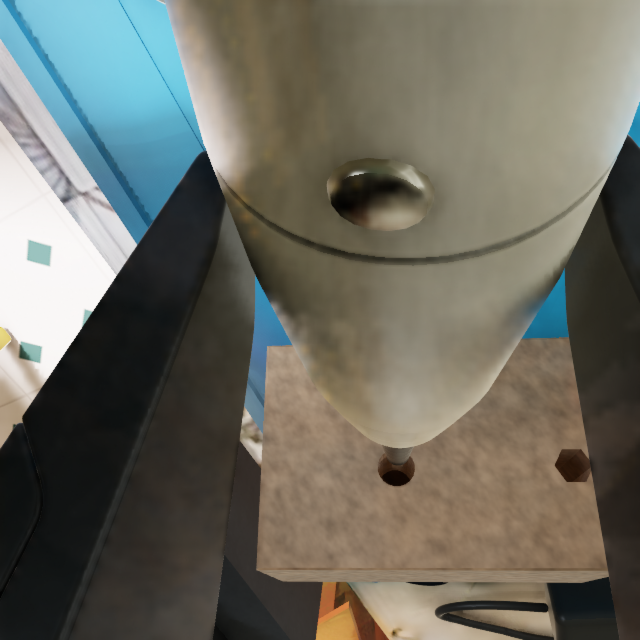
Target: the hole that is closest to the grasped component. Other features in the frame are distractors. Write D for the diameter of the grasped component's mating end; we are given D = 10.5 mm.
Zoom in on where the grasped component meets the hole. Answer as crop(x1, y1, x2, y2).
crop(320, 400, 450, 530)
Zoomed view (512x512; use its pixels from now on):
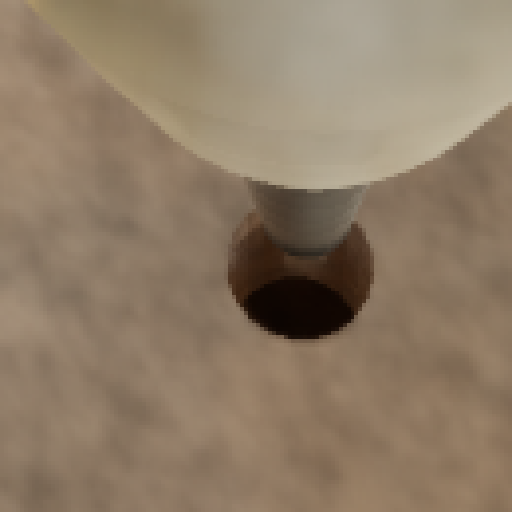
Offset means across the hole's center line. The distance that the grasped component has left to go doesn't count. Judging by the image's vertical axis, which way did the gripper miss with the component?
Down
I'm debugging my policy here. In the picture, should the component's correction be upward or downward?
Upward
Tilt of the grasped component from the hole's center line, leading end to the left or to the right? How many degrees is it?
0.4 degrees right
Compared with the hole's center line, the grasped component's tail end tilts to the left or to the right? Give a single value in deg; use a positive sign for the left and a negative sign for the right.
0.4
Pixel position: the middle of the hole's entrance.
(300, 265)
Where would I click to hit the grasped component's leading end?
(305, 211)
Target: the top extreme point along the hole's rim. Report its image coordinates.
(296, 193)
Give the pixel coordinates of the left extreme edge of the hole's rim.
(226, 267)
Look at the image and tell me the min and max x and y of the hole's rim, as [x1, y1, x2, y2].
[227, 194, 373, 339]
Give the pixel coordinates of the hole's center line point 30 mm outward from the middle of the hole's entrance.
(305, 167)
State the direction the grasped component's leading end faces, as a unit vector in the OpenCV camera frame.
[0.10, 0.42, 0.90]
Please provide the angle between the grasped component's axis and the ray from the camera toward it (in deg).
13.3
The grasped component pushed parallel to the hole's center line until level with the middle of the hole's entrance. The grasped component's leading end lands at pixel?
(301, 294)
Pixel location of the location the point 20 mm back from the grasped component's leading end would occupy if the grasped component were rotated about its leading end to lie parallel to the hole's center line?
(310, 132)
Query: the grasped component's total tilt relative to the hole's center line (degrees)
0.6
